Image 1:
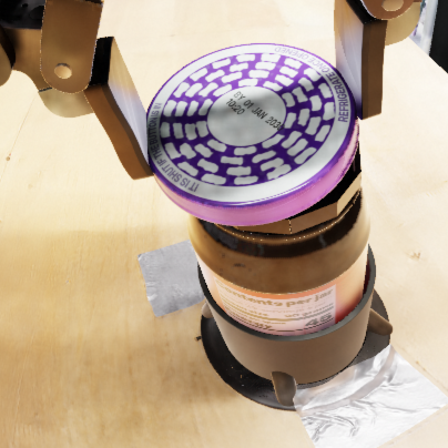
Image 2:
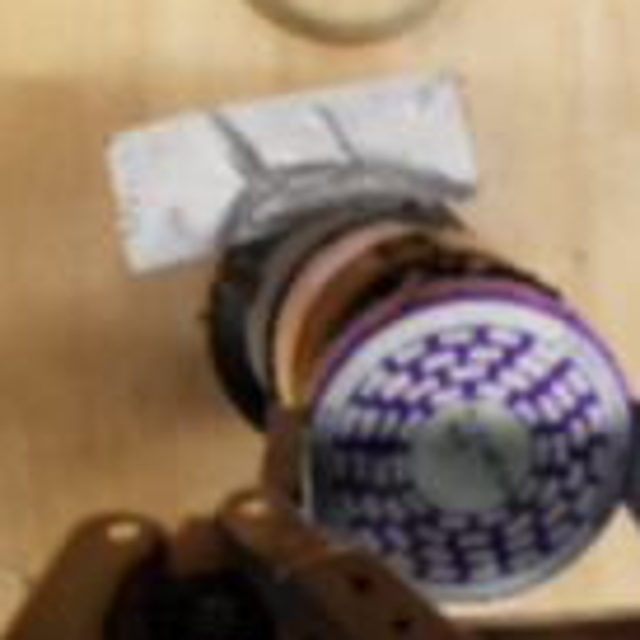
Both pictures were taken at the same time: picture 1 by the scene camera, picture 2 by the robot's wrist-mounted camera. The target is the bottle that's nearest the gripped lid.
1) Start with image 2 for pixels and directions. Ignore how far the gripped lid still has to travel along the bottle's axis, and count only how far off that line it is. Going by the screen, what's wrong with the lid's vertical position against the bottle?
It's low

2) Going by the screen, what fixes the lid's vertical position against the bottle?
Bring it higher

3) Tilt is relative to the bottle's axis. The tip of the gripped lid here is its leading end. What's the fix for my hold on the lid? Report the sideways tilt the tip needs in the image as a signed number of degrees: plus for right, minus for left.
-8°

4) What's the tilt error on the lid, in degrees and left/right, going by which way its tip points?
8° right

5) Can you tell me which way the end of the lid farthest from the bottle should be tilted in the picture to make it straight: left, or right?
Right

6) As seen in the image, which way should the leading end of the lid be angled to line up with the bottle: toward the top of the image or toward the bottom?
bottom

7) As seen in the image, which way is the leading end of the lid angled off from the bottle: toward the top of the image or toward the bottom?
top

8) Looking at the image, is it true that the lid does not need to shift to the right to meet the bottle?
No

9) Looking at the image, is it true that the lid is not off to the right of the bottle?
Yes
